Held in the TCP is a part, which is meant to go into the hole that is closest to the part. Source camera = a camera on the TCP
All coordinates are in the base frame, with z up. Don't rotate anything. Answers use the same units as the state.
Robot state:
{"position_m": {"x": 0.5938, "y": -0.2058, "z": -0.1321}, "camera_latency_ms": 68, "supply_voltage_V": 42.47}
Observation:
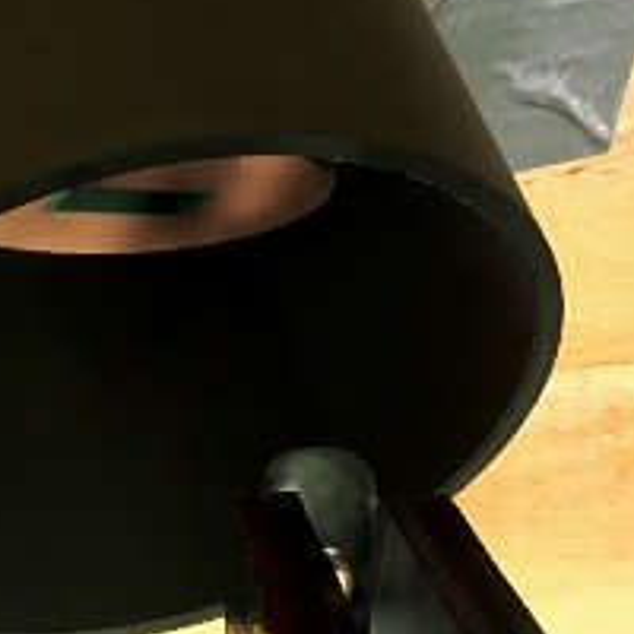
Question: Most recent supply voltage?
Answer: 42.47 V
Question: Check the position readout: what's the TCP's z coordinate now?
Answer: -0.1321
